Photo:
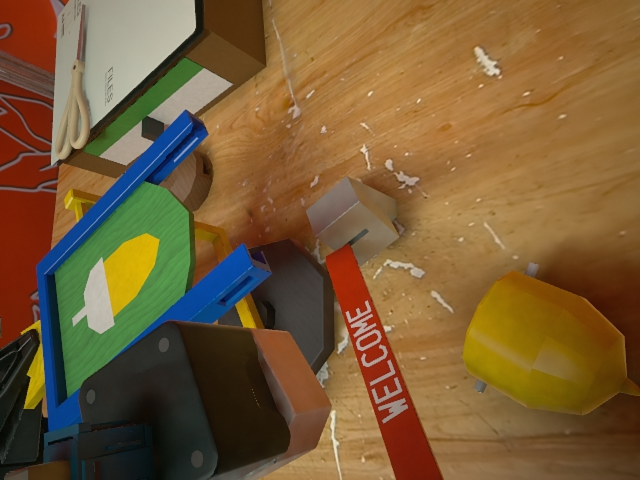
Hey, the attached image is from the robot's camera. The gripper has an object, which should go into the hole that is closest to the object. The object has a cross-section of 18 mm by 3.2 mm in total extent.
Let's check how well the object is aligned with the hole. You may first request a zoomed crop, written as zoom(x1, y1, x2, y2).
zoom(260, 190, 390, 320)
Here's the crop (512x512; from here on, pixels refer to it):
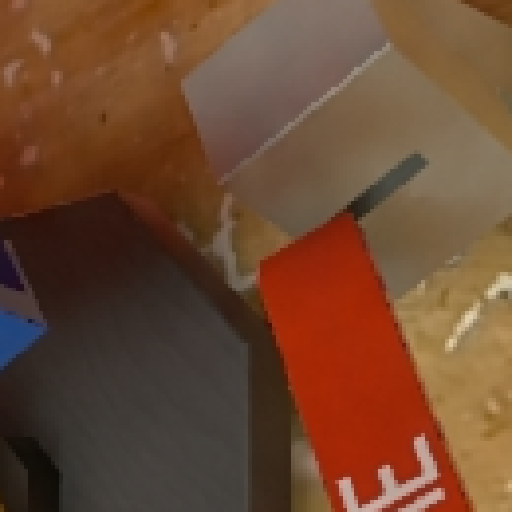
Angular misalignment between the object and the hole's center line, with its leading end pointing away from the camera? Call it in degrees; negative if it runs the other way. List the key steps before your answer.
If it were straight, the object would be seen about 46° from end-on
It's seen about 46° from end-on
Its tail end leans 46 - 46 = 0°
Answer: 0
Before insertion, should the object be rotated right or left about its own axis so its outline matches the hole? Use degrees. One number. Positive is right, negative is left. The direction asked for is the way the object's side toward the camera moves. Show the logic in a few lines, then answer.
Across its leading end, its midline runs from (258, 264) to (350, 210)
Matched to the hole, that would run from (263, 269) to (345, 206)
So it's rolled about 9° right
Answer: -9
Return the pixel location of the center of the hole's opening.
(376, 193)
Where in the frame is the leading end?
(304, 237)
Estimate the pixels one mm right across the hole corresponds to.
6.4
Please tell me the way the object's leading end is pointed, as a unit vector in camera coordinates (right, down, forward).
[-0.22, -0.66, 0.72]
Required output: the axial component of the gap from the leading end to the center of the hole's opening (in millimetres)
3.1
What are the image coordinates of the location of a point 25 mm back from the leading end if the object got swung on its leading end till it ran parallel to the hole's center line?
(349, 353)
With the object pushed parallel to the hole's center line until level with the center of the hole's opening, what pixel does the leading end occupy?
(298, 224)
